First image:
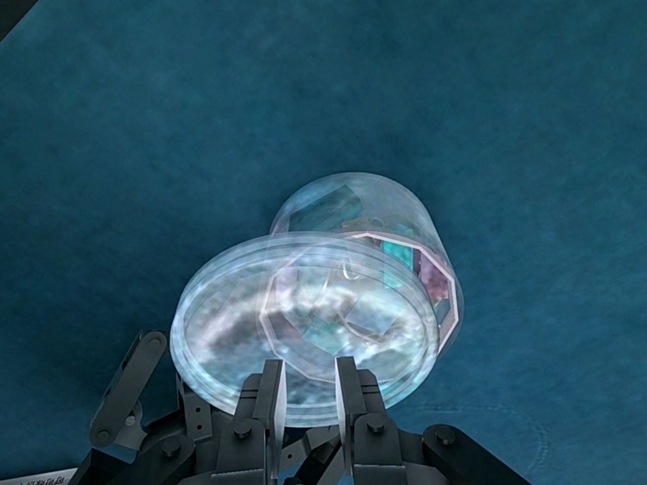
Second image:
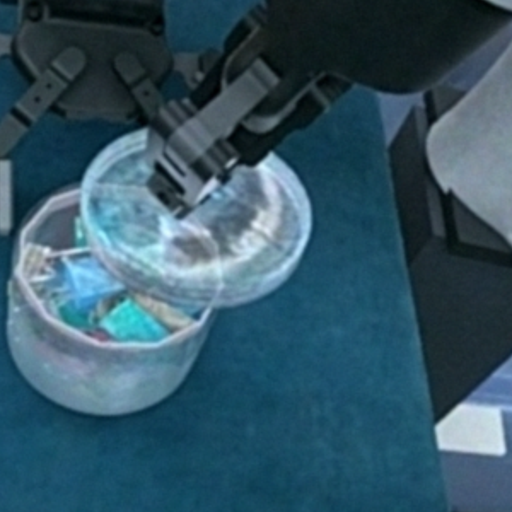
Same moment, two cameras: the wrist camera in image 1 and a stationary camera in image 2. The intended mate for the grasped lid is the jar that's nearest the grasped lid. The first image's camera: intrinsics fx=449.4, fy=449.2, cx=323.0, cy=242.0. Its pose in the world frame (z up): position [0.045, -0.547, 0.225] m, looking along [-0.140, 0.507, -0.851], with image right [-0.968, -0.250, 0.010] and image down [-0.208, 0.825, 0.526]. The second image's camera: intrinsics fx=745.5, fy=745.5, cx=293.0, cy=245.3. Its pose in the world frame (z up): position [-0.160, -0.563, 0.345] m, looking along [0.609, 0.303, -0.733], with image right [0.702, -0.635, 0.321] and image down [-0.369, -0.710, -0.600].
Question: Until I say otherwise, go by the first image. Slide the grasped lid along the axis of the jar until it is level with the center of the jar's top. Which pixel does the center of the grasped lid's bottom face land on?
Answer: (307, 292)
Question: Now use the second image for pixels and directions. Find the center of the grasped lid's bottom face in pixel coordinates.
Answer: (196, 218)
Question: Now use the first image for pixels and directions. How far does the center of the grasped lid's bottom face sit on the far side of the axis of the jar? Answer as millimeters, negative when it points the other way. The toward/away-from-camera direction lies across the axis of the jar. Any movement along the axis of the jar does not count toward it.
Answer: -17
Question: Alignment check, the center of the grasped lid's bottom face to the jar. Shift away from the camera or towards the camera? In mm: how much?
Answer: Away, 17 mm
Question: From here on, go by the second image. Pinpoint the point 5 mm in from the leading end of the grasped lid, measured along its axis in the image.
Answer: (197, 210)
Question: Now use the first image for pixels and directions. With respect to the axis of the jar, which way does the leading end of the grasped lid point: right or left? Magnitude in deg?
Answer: Left, 1 degree
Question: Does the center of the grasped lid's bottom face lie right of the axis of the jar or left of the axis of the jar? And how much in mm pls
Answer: Left, 23 mm
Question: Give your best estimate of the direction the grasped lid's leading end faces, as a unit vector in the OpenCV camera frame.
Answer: [-0.03, -0.62, 0.78]
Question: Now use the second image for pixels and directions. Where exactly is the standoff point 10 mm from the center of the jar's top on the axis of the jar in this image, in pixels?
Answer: (128, 246)
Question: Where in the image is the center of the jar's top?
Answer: (125, 259)
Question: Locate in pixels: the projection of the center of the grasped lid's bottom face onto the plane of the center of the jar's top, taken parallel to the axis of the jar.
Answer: (184, 252)
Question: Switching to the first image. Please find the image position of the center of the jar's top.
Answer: (359, 318)
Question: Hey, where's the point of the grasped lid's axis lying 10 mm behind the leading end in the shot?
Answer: (306, 352)
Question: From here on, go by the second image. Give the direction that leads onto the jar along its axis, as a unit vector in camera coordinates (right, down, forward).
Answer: [-0.32, 0.60, 0.73]
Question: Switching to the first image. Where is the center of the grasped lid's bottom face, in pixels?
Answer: (306, 332)
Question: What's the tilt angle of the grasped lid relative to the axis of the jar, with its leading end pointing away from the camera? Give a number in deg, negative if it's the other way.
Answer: -7
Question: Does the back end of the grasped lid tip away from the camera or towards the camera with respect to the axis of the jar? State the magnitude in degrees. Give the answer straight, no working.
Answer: Away, 7 degrees
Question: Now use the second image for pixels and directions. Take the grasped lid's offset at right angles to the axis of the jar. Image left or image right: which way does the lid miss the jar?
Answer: Image right
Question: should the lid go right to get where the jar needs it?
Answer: no
